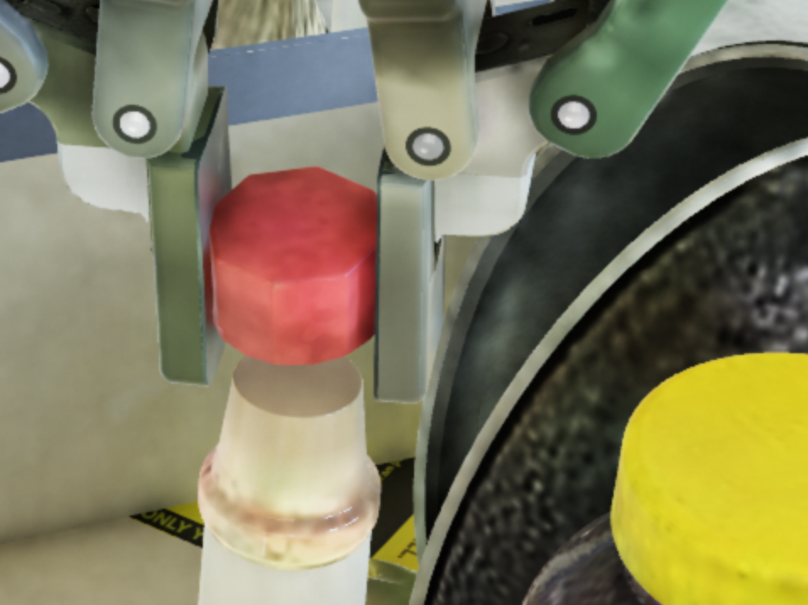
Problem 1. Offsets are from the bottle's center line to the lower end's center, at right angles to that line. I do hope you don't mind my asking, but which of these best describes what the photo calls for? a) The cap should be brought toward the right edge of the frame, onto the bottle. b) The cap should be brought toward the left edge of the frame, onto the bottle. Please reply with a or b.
a
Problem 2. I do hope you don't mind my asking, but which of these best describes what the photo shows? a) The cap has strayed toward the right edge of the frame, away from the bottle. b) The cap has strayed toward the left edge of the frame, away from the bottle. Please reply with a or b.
b
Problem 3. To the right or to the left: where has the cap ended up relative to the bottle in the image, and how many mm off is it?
To the left, 0.6 mm
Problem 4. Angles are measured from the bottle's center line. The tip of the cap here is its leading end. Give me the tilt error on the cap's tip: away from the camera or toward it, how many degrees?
Away from the camera, 7°
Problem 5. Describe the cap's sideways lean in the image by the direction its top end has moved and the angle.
Left, 4°
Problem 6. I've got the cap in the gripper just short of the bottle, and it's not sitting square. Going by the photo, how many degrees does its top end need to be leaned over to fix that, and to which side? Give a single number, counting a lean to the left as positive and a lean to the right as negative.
-4°
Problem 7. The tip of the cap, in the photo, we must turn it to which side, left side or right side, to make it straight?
left
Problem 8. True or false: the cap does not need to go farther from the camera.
False
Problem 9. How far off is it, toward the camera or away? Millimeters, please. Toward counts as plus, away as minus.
+2.3 mm
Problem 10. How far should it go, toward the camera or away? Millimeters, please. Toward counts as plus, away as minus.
-2.3 mm
